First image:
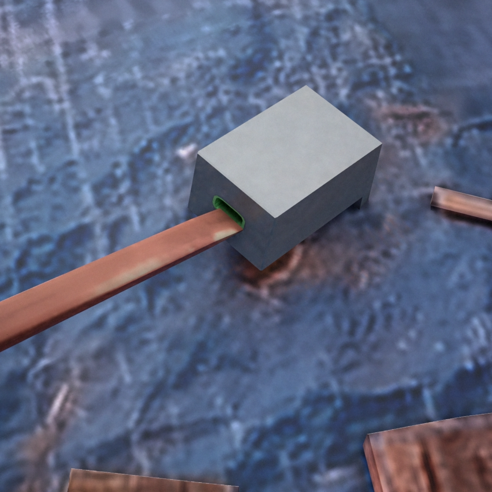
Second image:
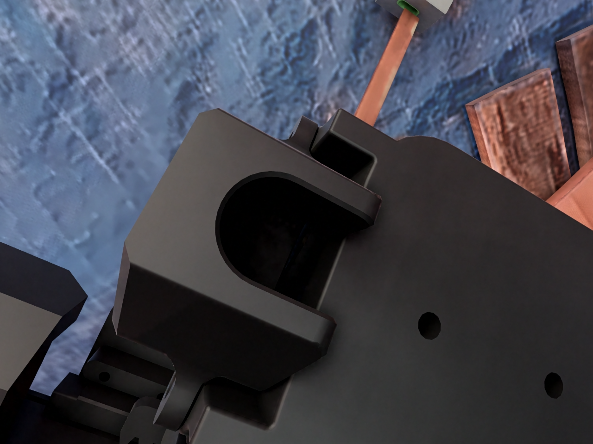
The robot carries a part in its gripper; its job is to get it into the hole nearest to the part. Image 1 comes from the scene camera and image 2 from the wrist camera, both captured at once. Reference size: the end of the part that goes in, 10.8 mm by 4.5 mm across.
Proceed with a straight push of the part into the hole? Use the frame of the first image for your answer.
No. Tilt the part's rear end 7° down in the image and 13° away from the camera, pivoting on its leading end. Shift the part 2 mm up in the image and 3 mm away from the camera. Then guide it straight in.
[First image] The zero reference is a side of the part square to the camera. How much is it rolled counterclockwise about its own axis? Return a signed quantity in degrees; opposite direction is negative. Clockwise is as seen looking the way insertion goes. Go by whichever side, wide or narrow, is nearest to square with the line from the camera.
31
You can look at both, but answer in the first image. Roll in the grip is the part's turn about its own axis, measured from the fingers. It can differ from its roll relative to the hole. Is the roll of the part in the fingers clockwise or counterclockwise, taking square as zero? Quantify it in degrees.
Clockwise, 2°
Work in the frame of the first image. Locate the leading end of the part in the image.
[231, 219]
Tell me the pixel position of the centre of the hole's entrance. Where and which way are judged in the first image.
[228, 212]
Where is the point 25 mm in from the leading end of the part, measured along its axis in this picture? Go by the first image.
[175, 244]
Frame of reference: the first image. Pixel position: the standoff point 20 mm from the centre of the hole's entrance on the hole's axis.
[181, 243]
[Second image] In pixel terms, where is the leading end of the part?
[411, 13]
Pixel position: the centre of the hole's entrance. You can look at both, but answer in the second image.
[408, 7]
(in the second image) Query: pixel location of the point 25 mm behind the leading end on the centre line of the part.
[395, 48]
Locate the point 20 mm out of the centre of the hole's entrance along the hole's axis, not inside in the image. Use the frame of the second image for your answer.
[390, 40]
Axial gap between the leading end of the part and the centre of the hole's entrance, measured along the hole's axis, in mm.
2 mm
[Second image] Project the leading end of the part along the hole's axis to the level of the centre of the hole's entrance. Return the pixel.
[413, 9]
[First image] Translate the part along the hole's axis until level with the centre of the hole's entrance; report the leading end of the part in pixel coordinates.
[236, 215]
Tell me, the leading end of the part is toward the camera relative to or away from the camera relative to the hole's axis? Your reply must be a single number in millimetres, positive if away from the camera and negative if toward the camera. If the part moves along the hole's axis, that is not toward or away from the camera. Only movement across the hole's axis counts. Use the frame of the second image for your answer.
-1
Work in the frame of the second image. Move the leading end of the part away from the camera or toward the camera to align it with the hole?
Away
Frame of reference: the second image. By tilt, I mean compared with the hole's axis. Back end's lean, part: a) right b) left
a
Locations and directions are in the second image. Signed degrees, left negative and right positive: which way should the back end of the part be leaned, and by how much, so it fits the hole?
-2°
